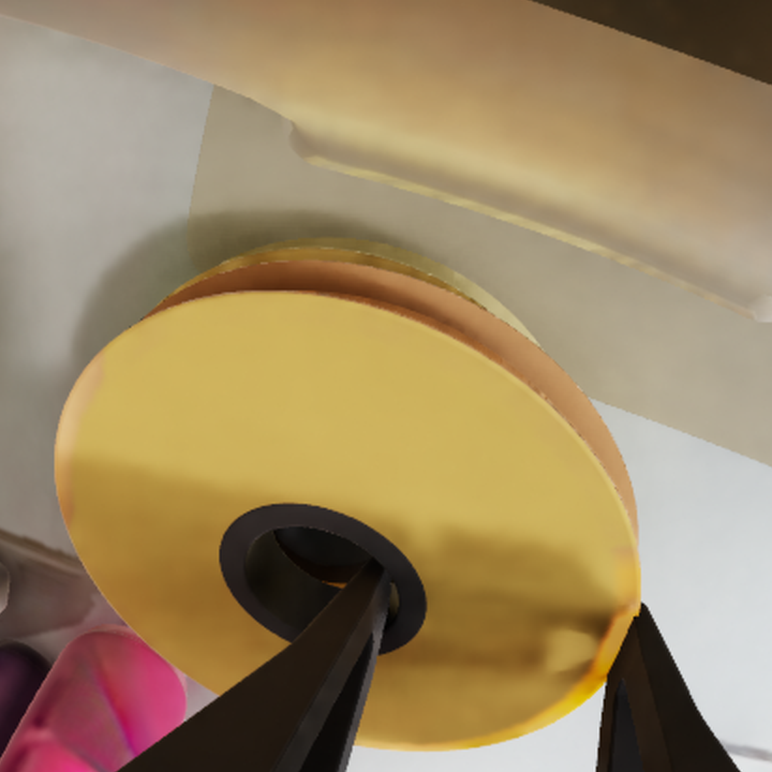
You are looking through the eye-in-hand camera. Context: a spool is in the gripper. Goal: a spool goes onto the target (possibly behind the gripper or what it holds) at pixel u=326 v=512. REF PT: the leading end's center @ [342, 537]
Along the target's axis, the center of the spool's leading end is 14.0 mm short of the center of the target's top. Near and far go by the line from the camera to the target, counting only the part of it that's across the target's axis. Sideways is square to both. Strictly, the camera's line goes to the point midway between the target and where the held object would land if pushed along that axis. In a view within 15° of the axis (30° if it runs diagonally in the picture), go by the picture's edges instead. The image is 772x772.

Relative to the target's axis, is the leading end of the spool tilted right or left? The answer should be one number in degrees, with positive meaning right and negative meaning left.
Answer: +1

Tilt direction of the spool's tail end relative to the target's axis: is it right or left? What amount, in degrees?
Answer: left, 1°

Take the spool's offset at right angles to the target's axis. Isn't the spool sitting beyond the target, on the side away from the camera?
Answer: No

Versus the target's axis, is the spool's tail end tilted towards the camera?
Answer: no

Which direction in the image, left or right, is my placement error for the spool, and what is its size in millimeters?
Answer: Right, 5 mm

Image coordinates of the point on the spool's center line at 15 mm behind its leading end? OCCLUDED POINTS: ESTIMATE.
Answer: [320, 588]

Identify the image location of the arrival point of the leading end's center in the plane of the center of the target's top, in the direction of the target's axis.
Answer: [355, 502]

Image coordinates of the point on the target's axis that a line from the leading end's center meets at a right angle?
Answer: [311, 547]

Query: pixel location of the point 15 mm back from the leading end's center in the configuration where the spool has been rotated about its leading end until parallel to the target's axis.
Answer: [325, 581]
